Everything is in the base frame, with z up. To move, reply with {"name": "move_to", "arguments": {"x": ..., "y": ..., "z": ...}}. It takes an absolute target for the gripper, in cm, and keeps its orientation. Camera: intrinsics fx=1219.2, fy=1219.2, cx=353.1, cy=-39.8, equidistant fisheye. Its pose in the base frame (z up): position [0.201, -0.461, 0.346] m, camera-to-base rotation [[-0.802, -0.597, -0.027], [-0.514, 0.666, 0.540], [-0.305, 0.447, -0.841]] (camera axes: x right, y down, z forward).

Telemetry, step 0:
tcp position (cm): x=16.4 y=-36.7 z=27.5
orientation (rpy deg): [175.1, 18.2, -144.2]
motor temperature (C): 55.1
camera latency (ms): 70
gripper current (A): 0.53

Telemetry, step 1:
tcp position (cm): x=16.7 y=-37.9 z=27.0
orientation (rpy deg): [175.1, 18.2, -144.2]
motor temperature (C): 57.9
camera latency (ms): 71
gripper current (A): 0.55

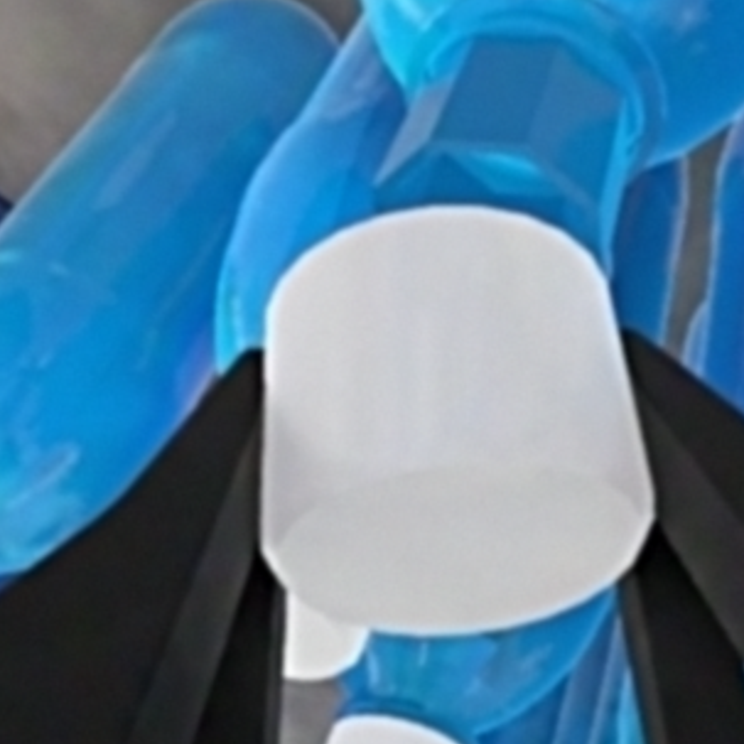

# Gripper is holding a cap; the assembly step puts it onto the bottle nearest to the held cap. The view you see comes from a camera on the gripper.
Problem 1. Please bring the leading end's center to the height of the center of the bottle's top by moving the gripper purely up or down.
{"name": "move_to", "arguments": {"x": 16.7, "y": -37.9, "z": 25.2}}
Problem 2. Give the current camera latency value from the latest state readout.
71 ms
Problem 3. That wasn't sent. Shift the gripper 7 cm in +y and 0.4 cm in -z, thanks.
{"name": "move_to", "arguments": {"x": 16.7, "y": -30.9, "z": 26.6}}
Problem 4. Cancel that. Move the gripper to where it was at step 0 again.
{"name": "move_to", "arguments": {"x": 16.4, "y": -36.7, "z": 27.5}}
